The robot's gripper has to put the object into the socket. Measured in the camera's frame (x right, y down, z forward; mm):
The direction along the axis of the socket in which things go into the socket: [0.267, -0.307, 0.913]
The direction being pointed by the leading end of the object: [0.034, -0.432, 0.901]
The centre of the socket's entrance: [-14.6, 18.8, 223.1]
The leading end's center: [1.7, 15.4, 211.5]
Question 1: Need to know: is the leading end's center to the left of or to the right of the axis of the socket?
right

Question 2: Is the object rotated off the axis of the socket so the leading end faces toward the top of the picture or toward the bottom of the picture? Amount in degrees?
7° up

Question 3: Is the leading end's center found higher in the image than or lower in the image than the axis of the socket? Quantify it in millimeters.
7 mm higher

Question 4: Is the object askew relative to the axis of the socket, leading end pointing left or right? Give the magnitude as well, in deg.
13° left
